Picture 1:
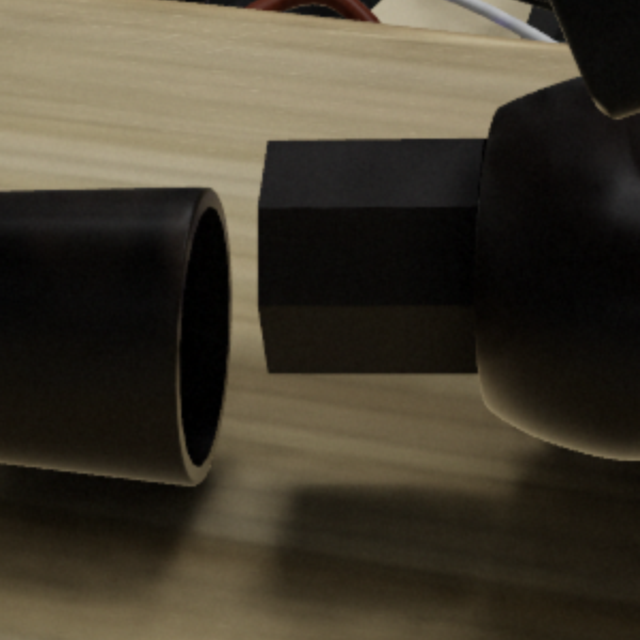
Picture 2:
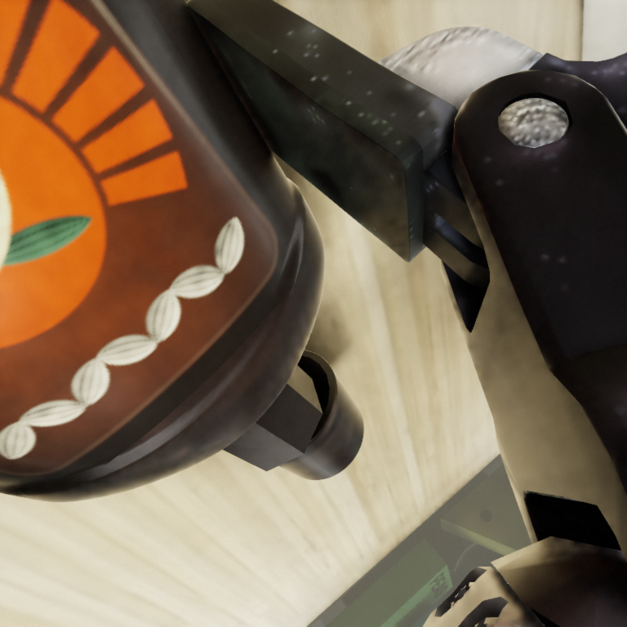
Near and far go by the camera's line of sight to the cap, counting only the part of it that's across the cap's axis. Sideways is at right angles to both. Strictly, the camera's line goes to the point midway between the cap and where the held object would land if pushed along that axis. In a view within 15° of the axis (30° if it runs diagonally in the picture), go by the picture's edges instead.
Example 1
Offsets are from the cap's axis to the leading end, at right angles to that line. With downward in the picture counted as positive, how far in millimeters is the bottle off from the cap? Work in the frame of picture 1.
-8.7 mm

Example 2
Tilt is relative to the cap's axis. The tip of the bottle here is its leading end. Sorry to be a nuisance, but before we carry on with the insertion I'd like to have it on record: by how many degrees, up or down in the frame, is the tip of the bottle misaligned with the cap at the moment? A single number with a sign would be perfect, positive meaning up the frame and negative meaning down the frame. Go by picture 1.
-3°

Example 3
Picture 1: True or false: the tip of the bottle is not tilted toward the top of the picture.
True

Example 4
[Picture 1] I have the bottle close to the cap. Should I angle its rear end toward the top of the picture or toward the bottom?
Bottom
